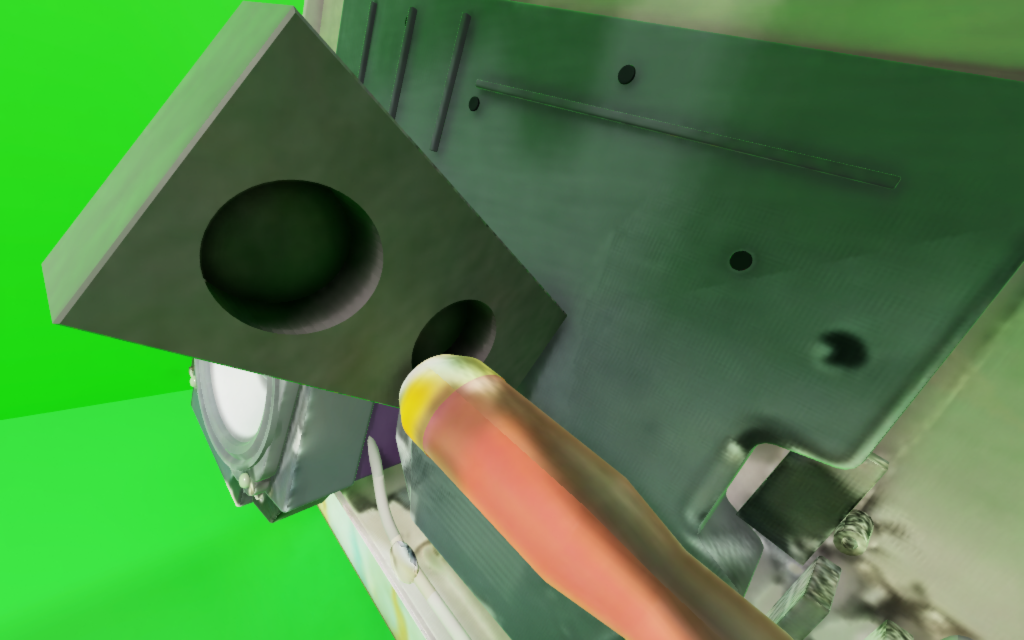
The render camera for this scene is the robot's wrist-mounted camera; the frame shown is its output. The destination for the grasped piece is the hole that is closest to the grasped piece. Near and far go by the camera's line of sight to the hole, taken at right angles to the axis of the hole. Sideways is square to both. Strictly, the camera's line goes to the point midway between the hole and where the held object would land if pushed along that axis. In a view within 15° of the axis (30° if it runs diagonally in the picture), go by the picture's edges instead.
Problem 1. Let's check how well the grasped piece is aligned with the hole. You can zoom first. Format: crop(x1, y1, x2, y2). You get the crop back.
crop(260, 90, 810, 640)
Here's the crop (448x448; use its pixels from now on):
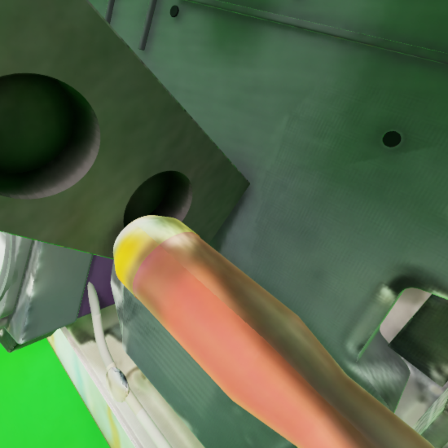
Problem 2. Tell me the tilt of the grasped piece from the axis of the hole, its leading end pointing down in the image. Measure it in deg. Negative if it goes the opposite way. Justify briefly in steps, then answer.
Leading end at (139, 238)
50 mm back along its center line: (246, 342)
If it were straight, that would be at (248, 338)
The difference has a component of 4.7 px down in the image
At about 3.77 px/mm, that's 4.7 / 3.77 = 1.2 mm
Its tail end leans asin(1.2 / 50) = 1° that way, so its leading end points up in the image
=> -1
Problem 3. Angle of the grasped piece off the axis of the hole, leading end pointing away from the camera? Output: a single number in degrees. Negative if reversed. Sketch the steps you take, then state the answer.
Leading end at (139, 238)
50 mm back along its center line: (246, 342)
If it were straight, that would be at (248, 338)
The difference has a component of 1.6 px away from the camera
At about 0.87 px/mm, that's 1.6 / 0.87 = 1.8 mm
Its tail end leans asin(1.8 / 50) = 2° that way, so its leading end points toward the camera
=> -2
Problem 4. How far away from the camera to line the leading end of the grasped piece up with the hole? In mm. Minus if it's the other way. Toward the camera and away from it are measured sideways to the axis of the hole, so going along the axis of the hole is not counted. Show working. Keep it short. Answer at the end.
Leading end at (139, 238), hole at (161, 208)
Gap along the axis ≈ 2.2 mm
Pushed straight in, it lands at (135, 235)
Its miss has a component of 1.3 px toward the camera
Scale that way ≈ 1.67 px/mm
Offset = 1.3 / 1.67 = 0.8 mm
=> 0.8
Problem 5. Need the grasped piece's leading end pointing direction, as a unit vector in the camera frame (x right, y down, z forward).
[-0.70, -0.50, 0.52]
